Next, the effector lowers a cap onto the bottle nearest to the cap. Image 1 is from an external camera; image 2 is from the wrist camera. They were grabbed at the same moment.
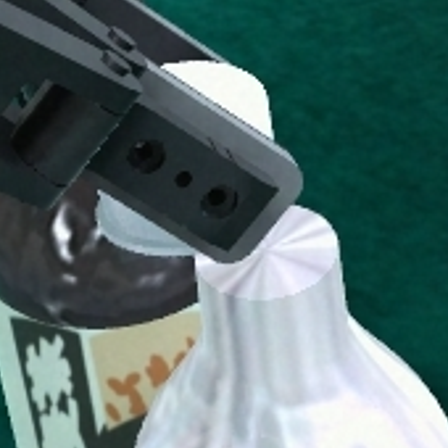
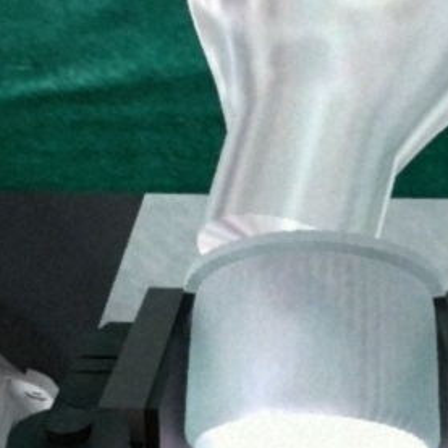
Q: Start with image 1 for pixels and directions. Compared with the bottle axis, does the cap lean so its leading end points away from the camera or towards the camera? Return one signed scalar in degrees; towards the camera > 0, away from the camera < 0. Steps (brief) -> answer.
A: Leading end at (191, 207)
10 mm back along its center line: (184, 158)
If it were straight, that would be at (186, 164)
The difference has a component of 7.2 px away from the camera
At about 3.57 px/mm, that's 7.2 / 3.57 = 2.0 mm
Its back end leans asin(2.0 / 10) = 12° that way, so its leading end points towards the camera
So: +12
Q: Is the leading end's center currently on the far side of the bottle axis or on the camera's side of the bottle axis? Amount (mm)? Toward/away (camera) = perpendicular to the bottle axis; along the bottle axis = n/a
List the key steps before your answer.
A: Image 1: leading end at (191, 207), bottle at (265, 249)
Image 2: leading end at (314, 289), bottle at (282, 262)
Let g be the gap along the axis, d the offset away from image 1's camera, and s the offset to the right in image 1
s ≈ -12.3 mm
In image 1 it looks 9.0 mm out along the axis: 0.75 g + 0.66 d + 0.01 s = 9.0
In image 2 it looks 5.0 mm across the axis (right is positive): 1.0 d - 0.06 s = 5.0
Solving: g = 8.4 mm, d = 4.3 mm
So: far side, 4.3 mm
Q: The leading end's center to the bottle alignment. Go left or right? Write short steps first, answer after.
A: Leading end at (191, 207), bottle at (265, 249)
Gap along the axis ≈ 8.4 mm
Pushed straight on, it lands at (196, 241)
Its miss has a component of 68.1 px left
Scale that way ≈ 5.52 px/mm
Offset = 68.1 / 5.52 = 12.3 mm
So: right
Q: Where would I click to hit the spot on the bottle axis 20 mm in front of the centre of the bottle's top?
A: (257, 165)
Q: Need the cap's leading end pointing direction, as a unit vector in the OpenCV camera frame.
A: [0.16, 0.86, 0.49]
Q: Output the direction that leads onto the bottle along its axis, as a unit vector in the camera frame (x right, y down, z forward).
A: [0.15, 0.74, 0.66]
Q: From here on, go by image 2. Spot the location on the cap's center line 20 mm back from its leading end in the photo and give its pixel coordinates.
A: (311, 436)
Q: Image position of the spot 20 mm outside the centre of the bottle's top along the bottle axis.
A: (248, 389)
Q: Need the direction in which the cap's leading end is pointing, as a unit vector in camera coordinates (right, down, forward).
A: [0.04, -0.85, 0.53]
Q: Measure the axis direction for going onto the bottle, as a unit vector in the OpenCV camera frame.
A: [0.24, -0.82, 0.52]
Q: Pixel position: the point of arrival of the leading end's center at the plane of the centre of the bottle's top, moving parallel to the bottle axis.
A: (327, 235)
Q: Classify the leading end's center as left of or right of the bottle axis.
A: right
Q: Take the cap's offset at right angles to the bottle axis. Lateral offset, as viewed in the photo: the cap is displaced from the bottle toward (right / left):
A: Right
